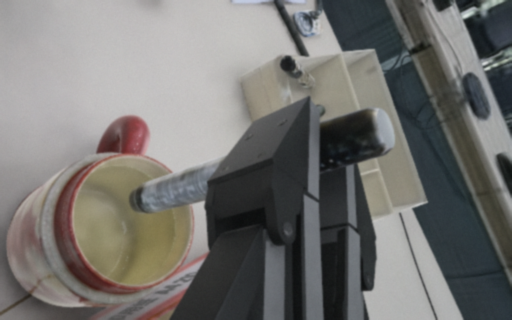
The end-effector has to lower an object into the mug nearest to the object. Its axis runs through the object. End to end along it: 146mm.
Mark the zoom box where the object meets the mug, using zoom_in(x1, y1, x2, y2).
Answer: zoom_in(0, 40, 280, 320)
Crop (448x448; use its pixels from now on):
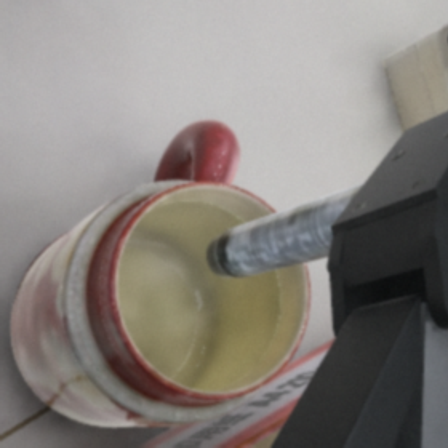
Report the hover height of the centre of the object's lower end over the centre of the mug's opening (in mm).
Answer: 4.2 mm
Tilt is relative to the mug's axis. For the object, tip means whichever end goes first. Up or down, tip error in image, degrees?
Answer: Up 4°
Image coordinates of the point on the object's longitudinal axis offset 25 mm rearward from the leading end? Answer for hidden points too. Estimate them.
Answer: [265, 245]
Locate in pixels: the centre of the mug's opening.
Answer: [223, 284]
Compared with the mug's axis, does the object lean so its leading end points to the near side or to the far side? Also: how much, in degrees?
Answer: near side, 1°
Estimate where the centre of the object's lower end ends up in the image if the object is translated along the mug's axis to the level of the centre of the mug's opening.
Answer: [218, 259]
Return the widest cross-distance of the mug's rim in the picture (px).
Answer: 206 px
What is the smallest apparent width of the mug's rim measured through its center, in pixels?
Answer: 186 px
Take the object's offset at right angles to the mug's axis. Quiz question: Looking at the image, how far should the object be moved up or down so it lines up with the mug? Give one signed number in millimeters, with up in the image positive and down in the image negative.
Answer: -9.3 mm
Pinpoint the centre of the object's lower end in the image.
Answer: [223, 257]
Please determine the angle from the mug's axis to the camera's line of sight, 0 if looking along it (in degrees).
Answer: 31°
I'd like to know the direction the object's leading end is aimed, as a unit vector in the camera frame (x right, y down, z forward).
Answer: [-0.74, 0.23, 0.63]
